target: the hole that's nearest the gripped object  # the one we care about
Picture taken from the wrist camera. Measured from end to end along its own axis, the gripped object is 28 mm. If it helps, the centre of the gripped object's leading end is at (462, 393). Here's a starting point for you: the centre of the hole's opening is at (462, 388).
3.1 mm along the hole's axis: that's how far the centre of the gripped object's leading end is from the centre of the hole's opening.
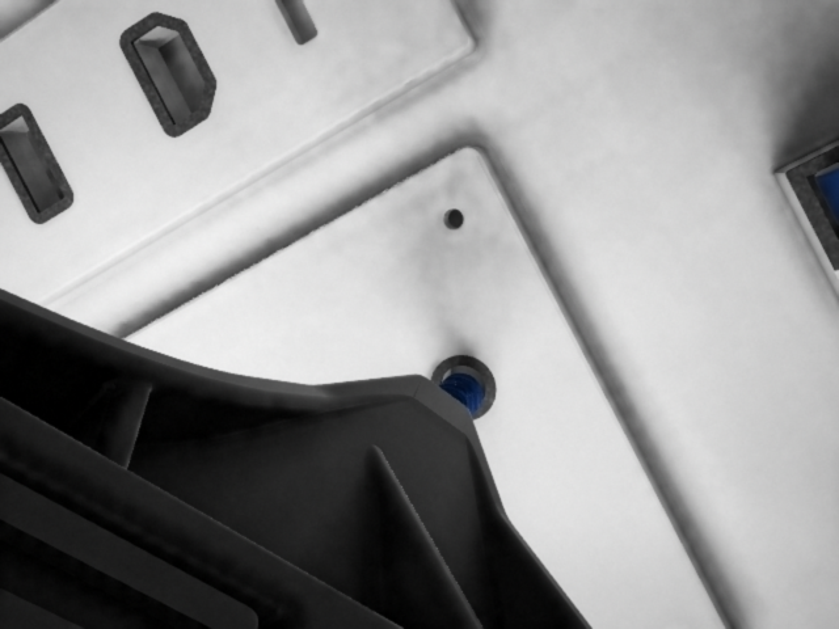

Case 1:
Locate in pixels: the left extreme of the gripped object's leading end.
(440, 391)
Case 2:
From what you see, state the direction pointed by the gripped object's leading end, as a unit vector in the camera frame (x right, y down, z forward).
[0.32, -0.25, 0.92]
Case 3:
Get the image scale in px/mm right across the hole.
5.2
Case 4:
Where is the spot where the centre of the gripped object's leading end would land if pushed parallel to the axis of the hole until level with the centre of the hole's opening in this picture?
(465, 389)
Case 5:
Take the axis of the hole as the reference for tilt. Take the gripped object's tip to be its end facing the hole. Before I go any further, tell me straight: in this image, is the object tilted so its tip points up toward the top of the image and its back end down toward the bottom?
Yes
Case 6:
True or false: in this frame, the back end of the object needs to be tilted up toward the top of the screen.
True
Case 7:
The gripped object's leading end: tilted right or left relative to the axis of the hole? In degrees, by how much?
right, 4°
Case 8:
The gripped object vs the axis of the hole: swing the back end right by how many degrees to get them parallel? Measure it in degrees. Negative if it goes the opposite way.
+4
